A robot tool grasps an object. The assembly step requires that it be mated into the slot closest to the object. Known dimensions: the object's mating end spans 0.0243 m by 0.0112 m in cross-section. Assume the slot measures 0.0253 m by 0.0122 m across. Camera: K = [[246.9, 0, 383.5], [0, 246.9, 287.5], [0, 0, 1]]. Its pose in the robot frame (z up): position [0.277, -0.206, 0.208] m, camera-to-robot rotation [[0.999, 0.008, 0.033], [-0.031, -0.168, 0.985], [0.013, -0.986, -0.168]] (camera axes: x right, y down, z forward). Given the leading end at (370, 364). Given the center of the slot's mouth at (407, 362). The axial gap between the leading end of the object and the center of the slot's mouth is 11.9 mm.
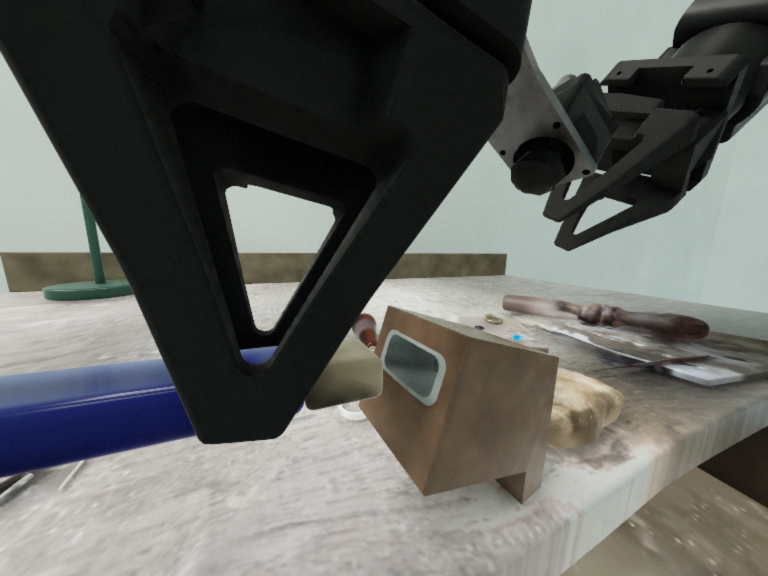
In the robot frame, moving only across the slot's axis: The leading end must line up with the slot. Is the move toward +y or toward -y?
-y
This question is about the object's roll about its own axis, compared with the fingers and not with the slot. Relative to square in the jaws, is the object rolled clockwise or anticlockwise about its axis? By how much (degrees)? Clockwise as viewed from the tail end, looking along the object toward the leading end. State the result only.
Anticlockwise, 1°
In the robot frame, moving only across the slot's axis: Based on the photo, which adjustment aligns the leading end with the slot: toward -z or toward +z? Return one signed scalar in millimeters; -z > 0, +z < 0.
-2.4
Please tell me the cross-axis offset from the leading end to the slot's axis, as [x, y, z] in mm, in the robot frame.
[1.6, -1.4, 2.4]
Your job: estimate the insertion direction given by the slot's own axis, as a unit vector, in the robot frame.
[0.84, 0.43, -0.32]
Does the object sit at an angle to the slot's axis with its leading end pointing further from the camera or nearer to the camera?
Nearer
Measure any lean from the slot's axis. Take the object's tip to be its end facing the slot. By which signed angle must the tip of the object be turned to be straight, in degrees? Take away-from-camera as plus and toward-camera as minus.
+12°
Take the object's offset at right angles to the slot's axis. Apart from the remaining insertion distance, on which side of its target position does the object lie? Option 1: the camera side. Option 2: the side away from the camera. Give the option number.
2
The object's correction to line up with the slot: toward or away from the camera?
Toward
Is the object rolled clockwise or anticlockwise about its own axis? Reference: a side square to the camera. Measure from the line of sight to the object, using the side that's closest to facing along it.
Clockwise
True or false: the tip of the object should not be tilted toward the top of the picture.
True
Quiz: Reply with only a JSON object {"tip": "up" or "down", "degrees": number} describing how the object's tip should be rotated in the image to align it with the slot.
{"tip": "down", "degrees": 13}
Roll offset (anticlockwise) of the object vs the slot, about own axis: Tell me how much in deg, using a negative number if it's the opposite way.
4
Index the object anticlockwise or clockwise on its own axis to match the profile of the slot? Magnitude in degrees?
Clockwise, 4°
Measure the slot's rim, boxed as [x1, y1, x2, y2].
[384, 334, 438, 396]
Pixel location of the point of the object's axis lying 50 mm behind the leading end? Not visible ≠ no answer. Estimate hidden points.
(152, 396)
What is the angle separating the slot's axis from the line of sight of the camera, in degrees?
51°
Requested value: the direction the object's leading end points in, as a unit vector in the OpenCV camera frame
[0.92, -0.02, 0.38]
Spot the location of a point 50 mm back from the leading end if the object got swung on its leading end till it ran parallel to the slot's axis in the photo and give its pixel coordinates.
(146, 340)
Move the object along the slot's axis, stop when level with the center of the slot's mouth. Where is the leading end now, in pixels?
(401, 367)
